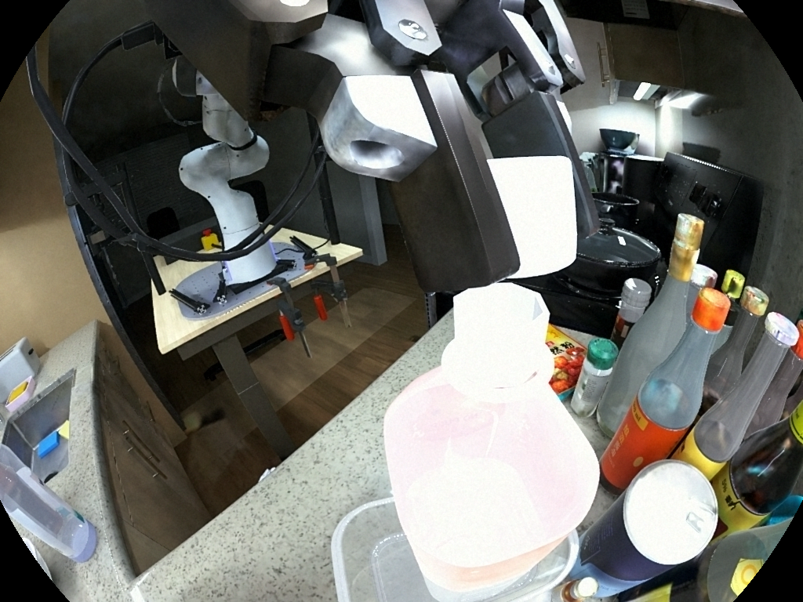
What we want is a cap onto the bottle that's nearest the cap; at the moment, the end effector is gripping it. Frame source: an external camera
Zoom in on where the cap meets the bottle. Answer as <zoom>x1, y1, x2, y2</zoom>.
<zoom>350, 120, 600, 370</zoom>
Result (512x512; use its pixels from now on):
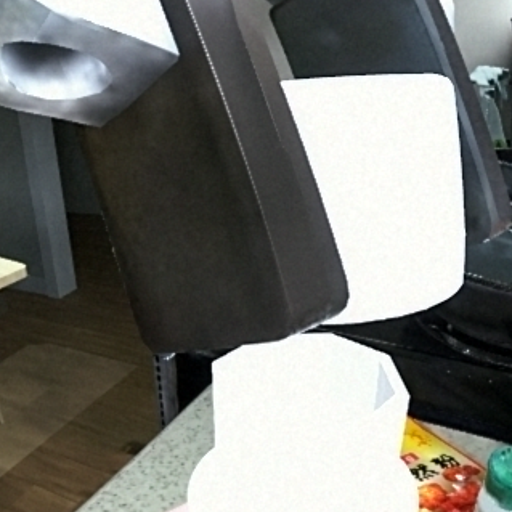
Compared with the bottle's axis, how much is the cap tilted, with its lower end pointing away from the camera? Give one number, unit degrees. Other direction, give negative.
-5
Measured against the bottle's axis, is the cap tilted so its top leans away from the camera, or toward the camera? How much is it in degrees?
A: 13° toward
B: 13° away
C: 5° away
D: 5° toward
C
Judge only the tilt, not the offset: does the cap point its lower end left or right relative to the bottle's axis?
Right
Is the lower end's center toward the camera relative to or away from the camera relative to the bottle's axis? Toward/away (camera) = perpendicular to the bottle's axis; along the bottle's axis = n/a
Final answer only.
Toward
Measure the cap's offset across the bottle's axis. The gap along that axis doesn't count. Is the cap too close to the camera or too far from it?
Too close
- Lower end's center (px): (324, 276)
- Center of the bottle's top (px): (307, 378)
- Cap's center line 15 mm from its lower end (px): (316, 144)
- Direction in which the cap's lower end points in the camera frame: [0.15, 0.90, 0.40]
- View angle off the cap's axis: 73°
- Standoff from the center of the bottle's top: 14.0 mm
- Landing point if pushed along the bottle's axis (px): (320, 382)
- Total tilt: 6°
